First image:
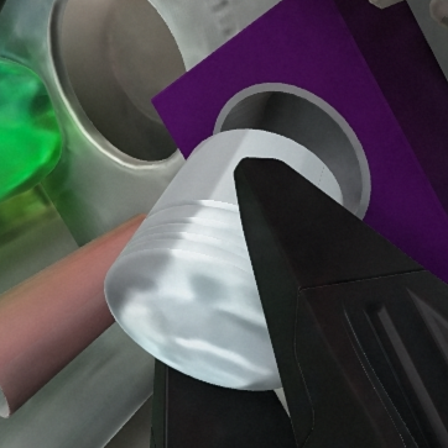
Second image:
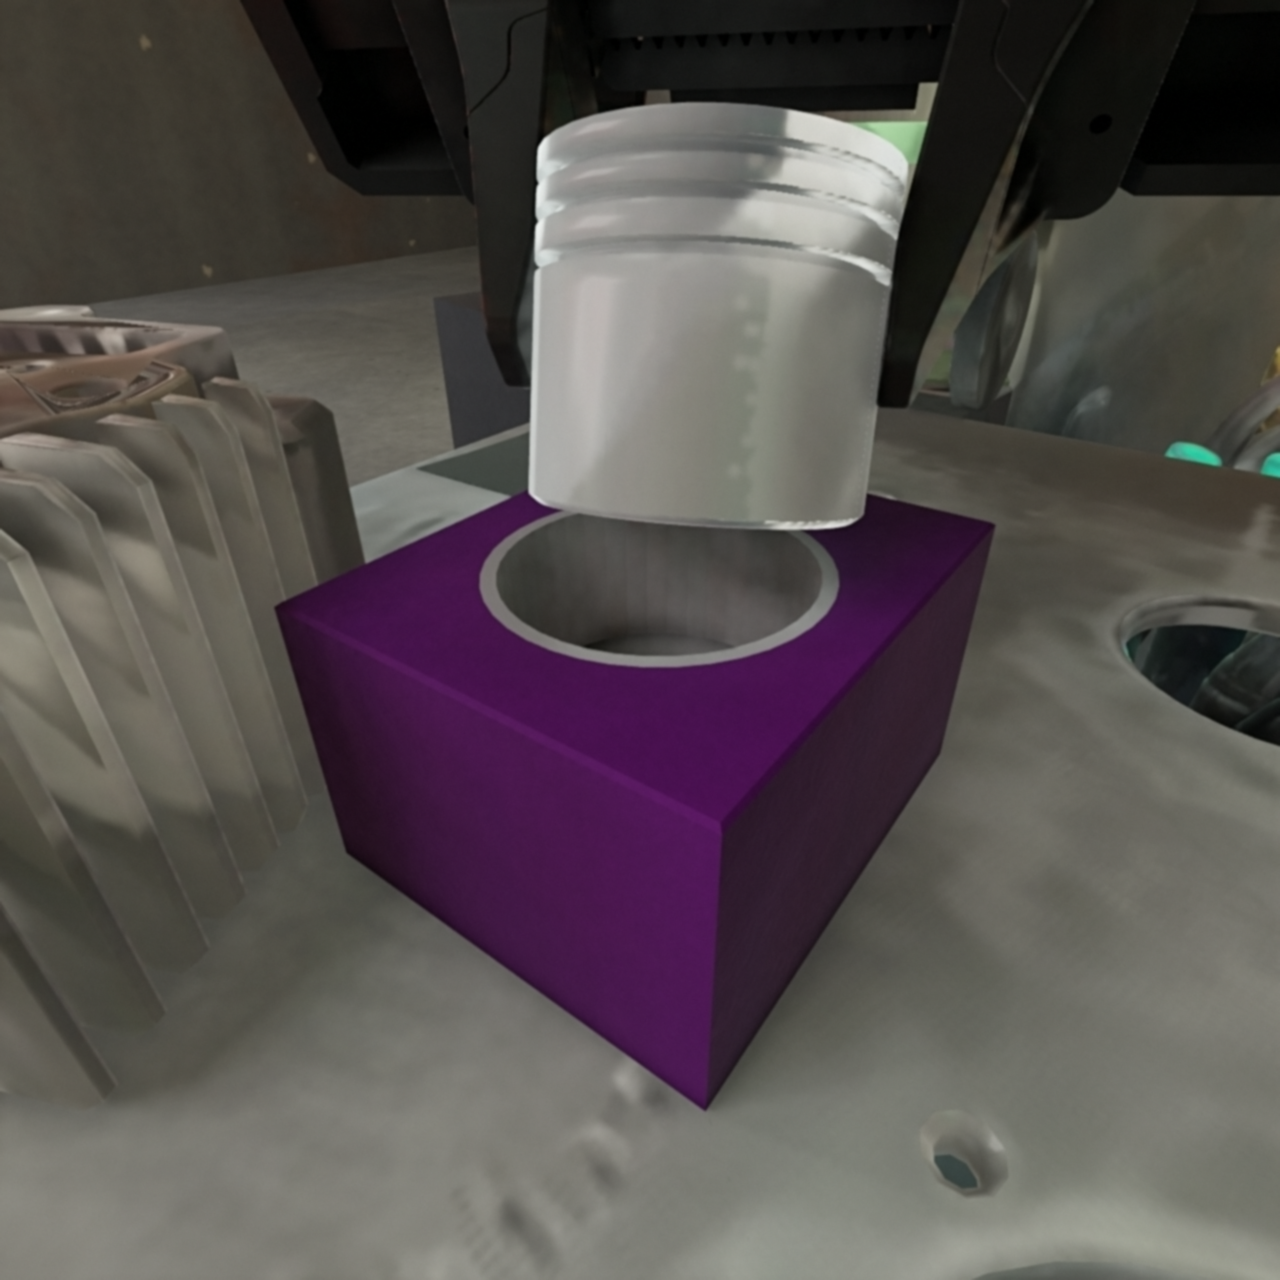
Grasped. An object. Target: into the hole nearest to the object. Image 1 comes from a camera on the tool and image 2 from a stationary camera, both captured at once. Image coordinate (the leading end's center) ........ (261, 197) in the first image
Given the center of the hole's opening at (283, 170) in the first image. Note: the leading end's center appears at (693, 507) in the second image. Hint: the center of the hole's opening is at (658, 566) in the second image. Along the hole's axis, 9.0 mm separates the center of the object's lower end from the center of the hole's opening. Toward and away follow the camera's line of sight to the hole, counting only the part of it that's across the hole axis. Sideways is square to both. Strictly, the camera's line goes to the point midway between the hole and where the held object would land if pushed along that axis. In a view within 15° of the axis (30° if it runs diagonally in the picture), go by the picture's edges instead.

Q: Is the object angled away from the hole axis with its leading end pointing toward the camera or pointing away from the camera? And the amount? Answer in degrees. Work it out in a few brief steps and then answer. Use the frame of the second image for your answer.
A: If it were straight, the object would be seen about 67° from end-on
It's seen about 85° from end-on
Its back end leans 85 - 67 = 18° away from the camera, so its leading end points toward the camera
Final answer: toward, 18°
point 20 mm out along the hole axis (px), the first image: (243, 203)
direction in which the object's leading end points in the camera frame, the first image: [0.27, -0.57, 0.77]
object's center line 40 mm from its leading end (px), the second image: (719, 183)
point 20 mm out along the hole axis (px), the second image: (658, 429)
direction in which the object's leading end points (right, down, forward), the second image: [-0.06, 0.97, 0.25]
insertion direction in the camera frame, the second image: [0.01, 0.84, 0.54]
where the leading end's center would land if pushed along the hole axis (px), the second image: (692, 566)
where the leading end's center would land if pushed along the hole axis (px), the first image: (278, 183)
